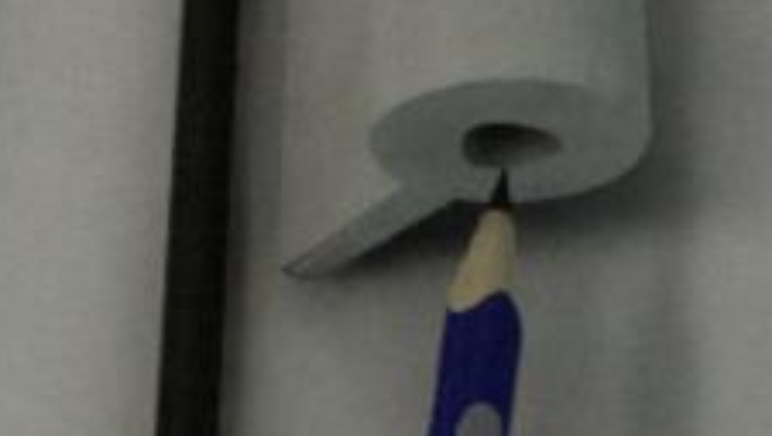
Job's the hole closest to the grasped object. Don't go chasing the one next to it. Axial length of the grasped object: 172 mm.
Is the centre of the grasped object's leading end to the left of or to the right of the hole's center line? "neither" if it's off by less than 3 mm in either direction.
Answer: neither
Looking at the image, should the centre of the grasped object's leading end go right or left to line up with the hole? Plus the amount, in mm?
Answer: 0.3 mm right
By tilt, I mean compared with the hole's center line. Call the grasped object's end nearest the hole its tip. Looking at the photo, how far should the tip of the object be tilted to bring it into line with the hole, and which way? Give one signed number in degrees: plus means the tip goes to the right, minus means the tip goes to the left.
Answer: -9°
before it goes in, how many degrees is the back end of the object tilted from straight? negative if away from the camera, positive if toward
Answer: +4°
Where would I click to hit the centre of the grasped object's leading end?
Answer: [504, 170]
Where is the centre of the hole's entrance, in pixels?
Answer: [507, 145]
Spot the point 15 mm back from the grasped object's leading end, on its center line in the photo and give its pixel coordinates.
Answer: [482, 319]
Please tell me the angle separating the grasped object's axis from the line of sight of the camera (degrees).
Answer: 62
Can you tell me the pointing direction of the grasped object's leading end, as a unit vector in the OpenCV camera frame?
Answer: [0.15, -0.90, 0.40]
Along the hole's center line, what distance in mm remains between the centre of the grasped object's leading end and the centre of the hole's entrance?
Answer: 2.6 mm
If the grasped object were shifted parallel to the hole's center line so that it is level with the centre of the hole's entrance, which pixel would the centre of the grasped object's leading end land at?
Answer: [504, 144]
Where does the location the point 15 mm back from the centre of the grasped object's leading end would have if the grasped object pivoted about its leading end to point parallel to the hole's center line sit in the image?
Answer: [507, 324]
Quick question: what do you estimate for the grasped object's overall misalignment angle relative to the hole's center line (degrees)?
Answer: 9
